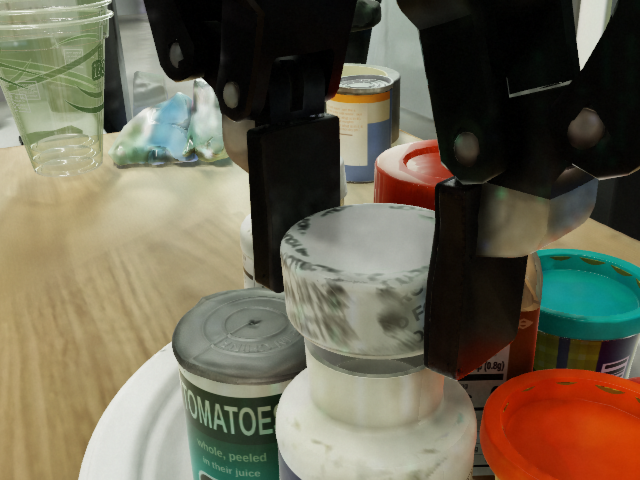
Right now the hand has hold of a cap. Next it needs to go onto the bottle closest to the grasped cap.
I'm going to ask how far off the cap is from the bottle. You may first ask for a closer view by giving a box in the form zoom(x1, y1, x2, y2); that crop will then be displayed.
zoom(220, 180, 490, 450)
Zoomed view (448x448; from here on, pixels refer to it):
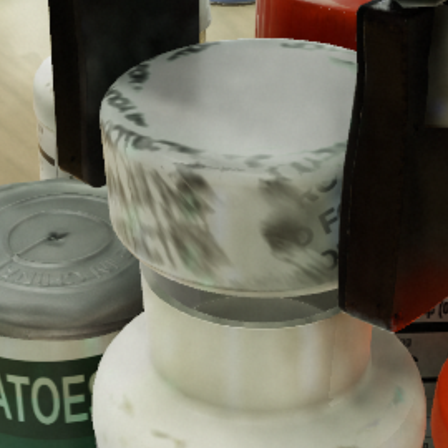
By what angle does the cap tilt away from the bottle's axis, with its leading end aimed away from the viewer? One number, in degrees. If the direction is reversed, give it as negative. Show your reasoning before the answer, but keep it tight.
If it were straight, the cap would be seen about 60° from end-on
It's seen about 59° from end-on
Its top leans 60 - 59 = 1° toward the viewer, so its leading end points away from the viewer
Answer: +1
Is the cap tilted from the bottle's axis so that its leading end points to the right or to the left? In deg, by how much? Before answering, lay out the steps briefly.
Leading end at (261, 216)
10 mm back along its center line: (261, 147)
If it were straight, that would be at (262, 146)
The difference has a component of 0.8 px to the left
At about 8.15 px/mm, that's 0.8 / 8.15 = 0.1 mm
Its top leans asin(0.1 / 10) = 1° that way, so its leading end points to the right
Answer: right, 1 deg
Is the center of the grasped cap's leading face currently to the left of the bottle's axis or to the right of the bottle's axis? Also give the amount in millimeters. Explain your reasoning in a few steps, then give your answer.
Leading end at (261, 216), bottle at (258, 258)
Gap along the axis ≈ 7.9 mm
Pushed straight on, it lands at (261, 269)
Its miss has a component of 3.2 px to the right
Scale that way ≈ 7.69 px/mm
Offset = 3.2 / 7.69 = 0.4 mm
Answer: right, 0.4 mm
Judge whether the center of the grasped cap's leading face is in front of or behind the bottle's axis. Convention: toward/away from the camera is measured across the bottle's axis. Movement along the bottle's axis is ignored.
in front
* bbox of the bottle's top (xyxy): [139, 200, 378, 328]
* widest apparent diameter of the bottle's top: 239 px
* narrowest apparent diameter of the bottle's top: 129 px
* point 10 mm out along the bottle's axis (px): (258, 191)
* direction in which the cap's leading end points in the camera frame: [0.04, 0.90, 0.43]
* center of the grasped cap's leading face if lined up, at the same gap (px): (258, 205)
